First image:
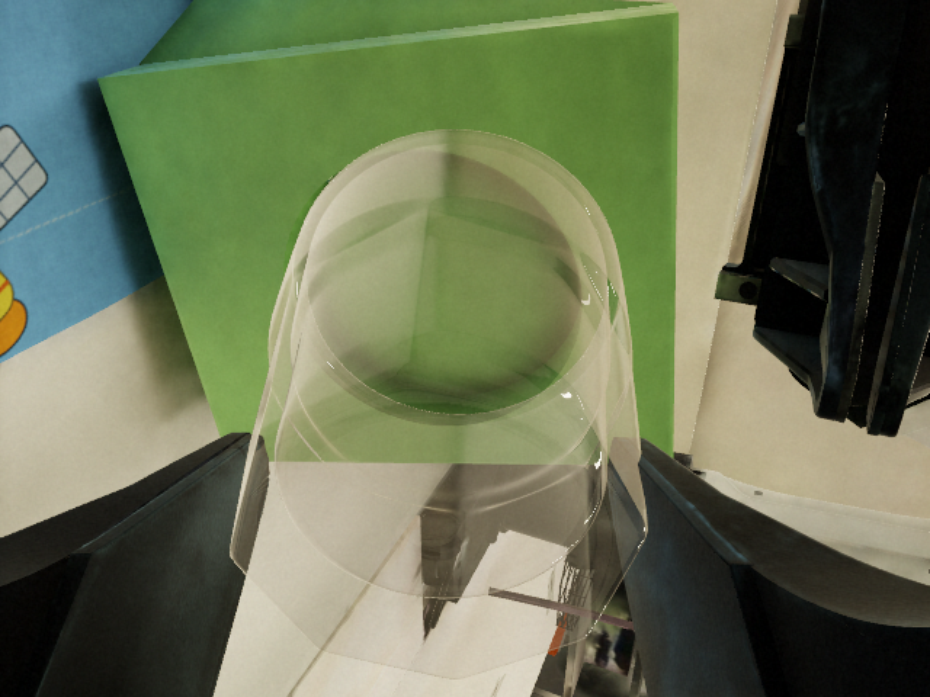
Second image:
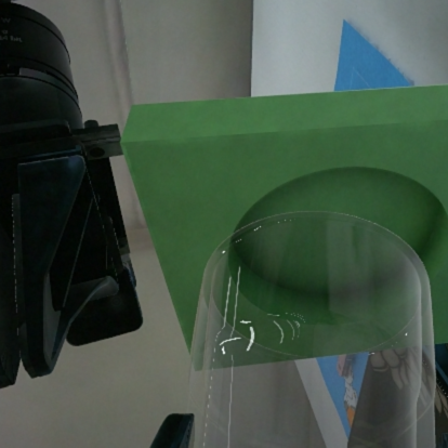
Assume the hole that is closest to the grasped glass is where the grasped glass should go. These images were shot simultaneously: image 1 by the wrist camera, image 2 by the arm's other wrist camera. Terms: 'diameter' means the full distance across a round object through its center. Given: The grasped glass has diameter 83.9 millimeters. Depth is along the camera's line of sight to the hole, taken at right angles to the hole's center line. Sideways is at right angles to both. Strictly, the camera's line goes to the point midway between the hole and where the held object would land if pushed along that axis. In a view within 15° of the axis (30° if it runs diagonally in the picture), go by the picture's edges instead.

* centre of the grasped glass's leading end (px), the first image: (456, 290)
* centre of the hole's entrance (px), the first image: (428, 301)
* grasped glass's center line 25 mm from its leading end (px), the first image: (452, 338)
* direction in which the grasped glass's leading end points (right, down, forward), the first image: [0.03, -0.51, 0.86]
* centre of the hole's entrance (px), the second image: (341, 257)
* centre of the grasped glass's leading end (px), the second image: (316, 294)
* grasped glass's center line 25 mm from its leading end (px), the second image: (313, 351)
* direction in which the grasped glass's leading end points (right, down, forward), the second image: [0.01, -0.65, 0.76]
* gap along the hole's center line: 0.0107 m
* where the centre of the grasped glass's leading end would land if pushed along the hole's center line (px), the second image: (313, 273)
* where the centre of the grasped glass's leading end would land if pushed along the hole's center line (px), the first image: (463, 274)

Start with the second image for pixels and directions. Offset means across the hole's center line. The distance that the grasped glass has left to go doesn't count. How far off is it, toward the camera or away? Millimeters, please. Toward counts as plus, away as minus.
-6.7 mm

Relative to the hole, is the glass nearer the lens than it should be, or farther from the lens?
Farther

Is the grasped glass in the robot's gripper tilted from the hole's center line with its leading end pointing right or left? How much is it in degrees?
8° right

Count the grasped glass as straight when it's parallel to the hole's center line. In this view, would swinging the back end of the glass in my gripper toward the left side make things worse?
Yes

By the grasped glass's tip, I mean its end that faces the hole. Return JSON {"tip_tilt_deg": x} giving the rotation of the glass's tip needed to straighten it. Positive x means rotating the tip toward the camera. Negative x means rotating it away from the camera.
{"tip_tilt_deg": 2}

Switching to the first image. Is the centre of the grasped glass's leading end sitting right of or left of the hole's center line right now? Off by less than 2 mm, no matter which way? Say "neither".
right
